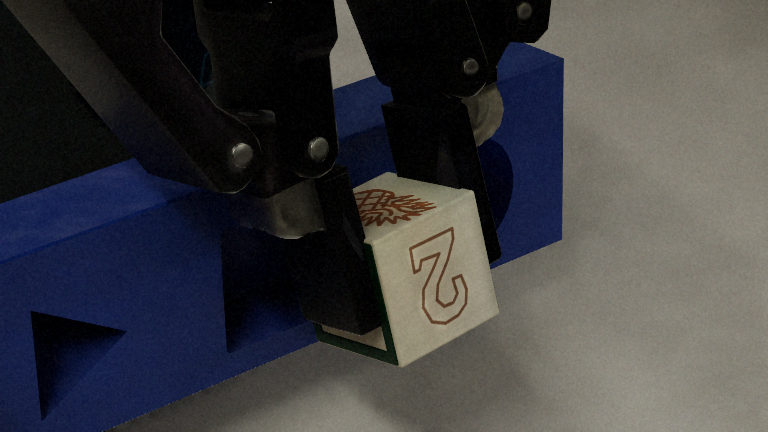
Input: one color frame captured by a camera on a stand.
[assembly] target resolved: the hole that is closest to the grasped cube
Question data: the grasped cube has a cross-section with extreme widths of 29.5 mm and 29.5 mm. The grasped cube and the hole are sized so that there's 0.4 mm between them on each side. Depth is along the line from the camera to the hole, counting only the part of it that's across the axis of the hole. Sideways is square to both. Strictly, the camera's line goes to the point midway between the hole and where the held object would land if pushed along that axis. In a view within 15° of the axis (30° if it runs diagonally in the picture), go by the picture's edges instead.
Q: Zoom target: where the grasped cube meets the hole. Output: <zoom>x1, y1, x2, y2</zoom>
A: <zoom>150, 20, 560, 430</zoom>
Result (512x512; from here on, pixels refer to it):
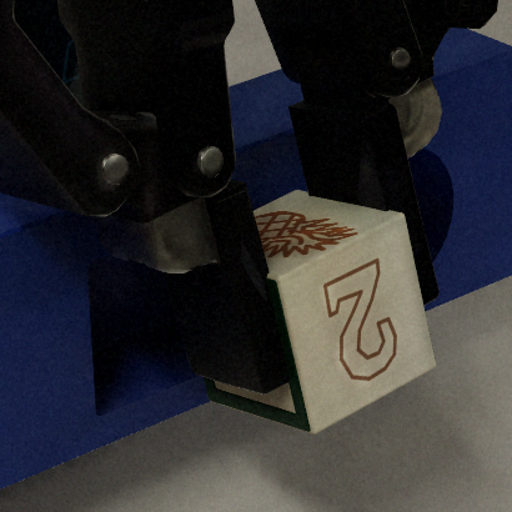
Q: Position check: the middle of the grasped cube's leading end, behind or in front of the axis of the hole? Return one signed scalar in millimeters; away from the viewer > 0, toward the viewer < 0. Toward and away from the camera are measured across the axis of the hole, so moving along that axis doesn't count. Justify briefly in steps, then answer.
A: Leading end at [252, 294], hole at [160, 314]
Gap along the axis ≈ 10.8 mm
Pushed straight in, it lands at [214, 274]
Its miss has a component of 29.2 px away from the viewer
Scale that way ≈ 3.99 px/mm
Offset = 29.2 / 3.99 = 7.3 mm
Final answer: 7.3
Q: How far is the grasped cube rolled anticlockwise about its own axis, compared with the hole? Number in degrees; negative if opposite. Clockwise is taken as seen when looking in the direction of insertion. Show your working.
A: Across its leading end, its midline runs from [234, 218] to [270, 369]
Matched to the hole, that would run from [240, 215] to [264, 372]
So it's rolled about 5° anticlockwise
Final answer: 5
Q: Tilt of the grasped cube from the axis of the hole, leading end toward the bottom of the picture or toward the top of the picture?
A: Down
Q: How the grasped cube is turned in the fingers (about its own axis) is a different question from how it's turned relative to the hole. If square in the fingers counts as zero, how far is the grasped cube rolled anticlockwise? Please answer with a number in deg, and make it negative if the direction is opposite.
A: -1
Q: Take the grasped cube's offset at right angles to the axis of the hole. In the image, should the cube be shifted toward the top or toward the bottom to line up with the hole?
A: Toward the bottom
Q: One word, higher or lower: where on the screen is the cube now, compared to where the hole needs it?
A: higher
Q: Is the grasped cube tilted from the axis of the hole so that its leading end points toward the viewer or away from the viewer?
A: Away
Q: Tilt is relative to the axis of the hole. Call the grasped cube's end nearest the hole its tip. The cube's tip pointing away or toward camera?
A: away
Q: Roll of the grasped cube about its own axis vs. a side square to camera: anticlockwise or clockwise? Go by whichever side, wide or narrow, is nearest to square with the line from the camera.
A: Anticlockwise
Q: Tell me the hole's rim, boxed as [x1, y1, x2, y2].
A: [86, 212, 229, 417]
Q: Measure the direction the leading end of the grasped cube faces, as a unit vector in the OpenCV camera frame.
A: [-0.63, -0.15, 0.76]
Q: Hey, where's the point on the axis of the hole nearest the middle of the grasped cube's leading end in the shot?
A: [198, 335]
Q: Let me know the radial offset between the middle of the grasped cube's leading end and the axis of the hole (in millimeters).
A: 13.0 mm
